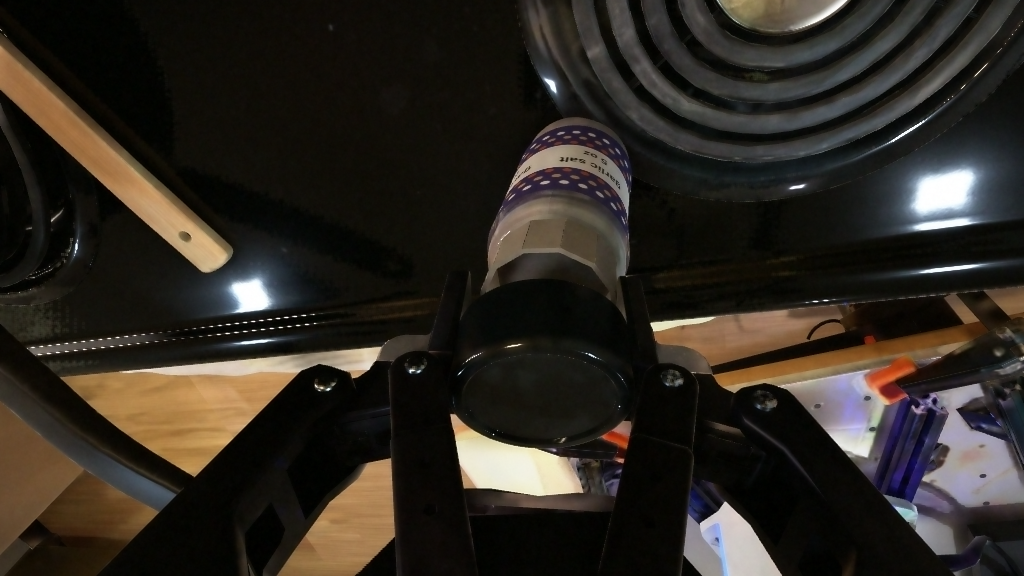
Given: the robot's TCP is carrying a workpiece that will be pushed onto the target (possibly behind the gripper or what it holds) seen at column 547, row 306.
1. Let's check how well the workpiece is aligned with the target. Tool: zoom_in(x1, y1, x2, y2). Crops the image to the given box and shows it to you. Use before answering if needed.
zoom_in(420, 180, 700, 460)
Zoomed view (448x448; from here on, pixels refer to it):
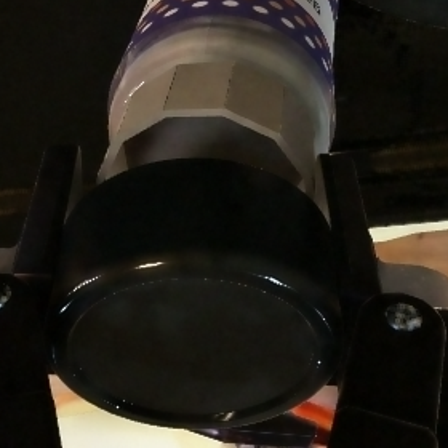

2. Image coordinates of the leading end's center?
(198, 250)

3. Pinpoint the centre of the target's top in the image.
(204, 203)

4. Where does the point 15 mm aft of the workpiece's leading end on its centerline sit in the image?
(195, 324)

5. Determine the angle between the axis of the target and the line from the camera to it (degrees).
37

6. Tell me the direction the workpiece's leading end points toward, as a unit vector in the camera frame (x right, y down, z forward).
[0.07, -0.70, 0.71]

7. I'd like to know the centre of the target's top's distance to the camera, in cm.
15.9 cm

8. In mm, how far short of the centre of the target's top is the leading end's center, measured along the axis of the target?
12.8 mm

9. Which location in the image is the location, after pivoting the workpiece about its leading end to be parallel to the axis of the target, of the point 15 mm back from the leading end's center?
(185, 312)

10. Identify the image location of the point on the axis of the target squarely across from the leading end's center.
(194, 248)

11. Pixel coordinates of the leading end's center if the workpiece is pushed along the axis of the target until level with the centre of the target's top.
(207, 205)

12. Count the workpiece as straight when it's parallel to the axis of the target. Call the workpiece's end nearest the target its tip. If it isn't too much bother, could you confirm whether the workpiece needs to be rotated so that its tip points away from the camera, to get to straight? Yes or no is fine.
Yes

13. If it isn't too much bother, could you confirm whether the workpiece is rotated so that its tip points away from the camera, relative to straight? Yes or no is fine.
No

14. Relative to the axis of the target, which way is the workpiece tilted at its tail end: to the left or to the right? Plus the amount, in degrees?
7° right

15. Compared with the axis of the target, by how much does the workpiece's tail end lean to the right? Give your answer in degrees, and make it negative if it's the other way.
+7

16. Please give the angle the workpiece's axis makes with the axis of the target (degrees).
12
